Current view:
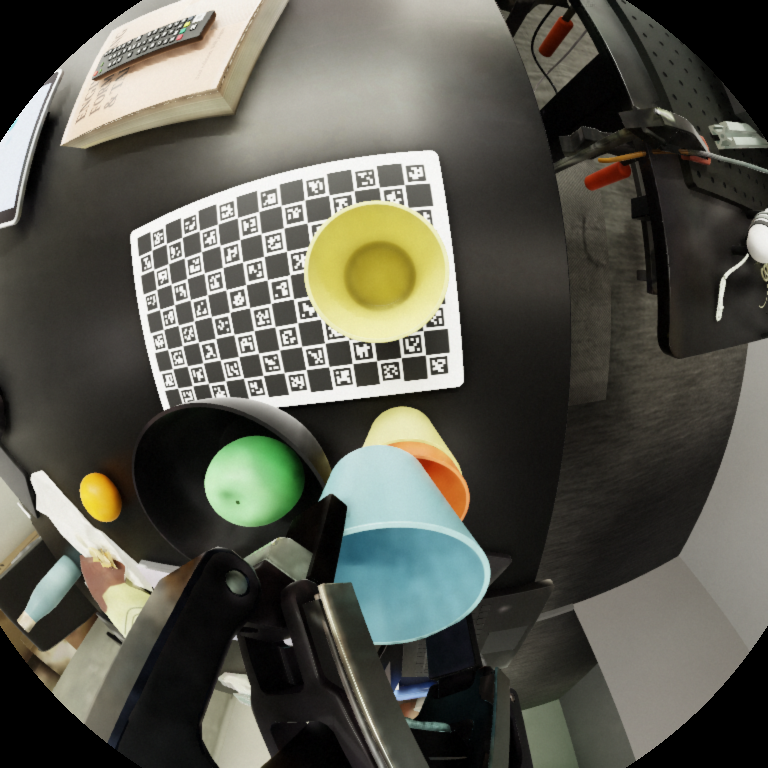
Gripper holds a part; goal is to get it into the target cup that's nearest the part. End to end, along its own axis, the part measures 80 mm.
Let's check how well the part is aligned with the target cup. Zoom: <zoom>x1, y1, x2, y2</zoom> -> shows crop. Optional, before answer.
<zoom>200, 330, 510, 640</zoom>
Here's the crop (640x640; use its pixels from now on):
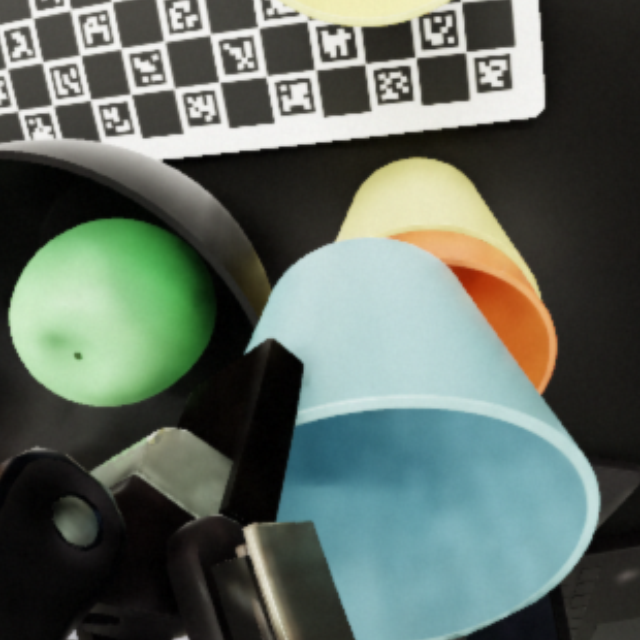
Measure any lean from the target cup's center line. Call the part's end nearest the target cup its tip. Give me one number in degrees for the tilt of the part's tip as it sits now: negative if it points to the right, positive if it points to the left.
+5°
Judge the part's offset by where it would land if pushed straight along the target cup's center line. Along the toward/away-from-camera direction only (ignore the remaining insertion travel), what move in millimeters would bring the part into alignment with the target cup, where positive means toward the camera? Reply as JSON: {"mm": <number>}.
{"mm": -19.6}
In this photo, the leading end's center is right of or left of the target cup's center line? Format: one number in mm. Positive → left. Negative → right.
18.2
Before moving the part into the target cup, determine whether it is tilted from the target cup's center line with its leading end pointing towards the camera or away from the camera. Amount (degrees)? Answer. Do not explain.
away, 4°
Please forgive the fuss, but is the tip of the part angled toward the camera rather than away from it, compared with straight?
No
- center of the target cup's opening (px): (431, 365)
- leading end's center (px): (367, 326)
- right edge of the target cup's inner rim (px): (549, 358)
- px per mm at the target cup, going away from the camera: 2.5
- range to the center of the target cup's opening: 20.1 cm
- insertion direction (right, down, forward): [0.01, -0.30, 0.95]
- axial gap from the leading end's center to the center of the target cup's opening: 5.0 mm
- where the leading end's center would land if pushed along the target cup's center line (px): (368, 316)
